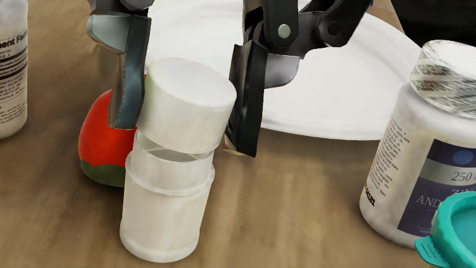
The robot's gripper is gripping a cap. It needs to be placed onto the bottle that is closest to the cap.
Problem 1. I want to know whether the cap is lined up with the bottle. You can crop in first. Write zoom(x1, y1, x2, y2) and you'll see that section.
zoom(120, 30, 260, 170)
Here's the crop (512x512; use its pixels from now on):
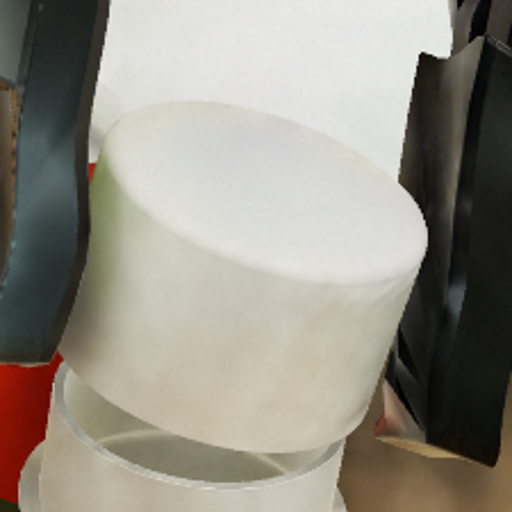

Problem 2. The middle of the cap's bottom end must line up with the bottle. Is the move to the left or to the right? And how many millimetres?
0.1 mm left

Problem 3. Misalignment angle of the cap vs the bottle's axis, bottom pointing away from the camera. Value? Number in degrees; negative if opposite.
-1

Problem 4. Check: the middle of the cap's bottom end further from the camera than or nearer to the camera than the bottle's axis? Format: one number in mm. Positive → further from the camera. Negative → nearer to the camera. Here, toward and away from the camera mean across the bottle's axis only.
0.4
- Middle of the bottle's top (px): (202, 399)
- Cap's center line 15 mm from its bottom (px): (255, 223)
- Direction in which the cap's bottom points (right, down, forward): [-0.33, 0.81, 0.48]
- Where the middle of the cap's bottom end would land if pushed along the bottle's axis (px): (203, 397)
